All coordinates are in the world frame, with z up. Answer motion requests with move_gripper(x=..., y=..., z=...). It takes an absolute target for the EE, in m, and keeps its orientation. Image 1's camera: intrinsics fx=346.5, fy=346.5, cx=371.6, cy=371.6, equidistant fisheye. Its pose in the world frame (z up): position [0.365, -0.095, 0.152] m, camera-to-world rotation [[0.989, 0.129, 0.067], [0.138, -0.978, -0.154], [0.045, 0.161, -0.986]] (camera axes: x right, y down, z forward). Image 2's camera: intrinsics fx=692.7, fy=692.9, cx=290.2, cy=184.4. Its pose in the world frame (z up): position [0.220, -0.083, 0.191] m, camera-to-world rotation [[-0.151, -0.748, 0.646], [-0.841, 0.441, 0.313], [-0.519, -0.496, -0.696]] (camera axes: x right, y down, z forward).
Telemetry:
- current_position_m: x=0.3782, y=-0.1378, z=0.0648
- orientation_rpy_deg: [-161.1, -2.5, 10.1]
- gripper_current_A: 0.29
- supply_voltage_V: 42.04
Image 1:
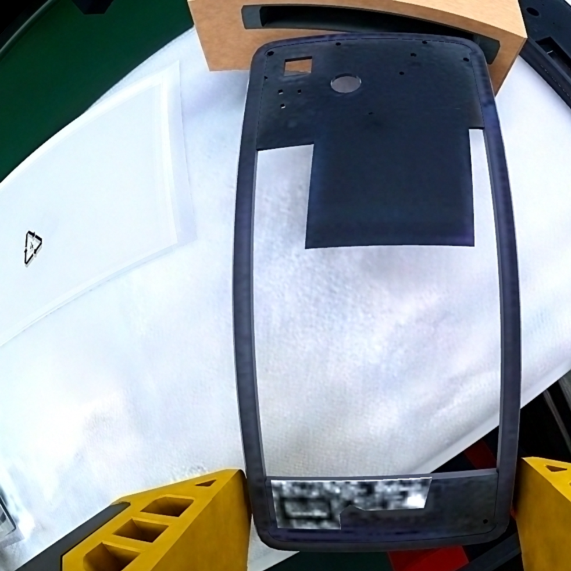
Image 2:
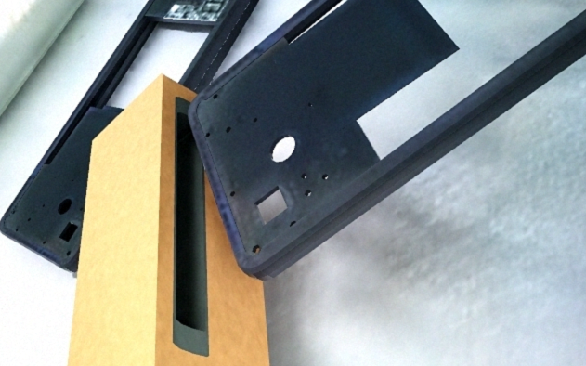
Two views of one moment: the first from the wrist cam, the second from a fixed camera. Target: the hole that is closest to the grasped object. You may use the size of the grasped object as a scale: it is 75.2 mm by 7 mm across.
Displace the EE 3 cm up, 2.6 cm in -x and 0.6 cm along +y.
move_gripper(x=0.3522, y=-0.1318, z=0.0948)

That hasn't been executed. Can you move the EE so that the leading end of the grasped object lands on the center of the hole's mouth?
move_gripper(x=0.3764, y=-0.1278, z=0.0637)
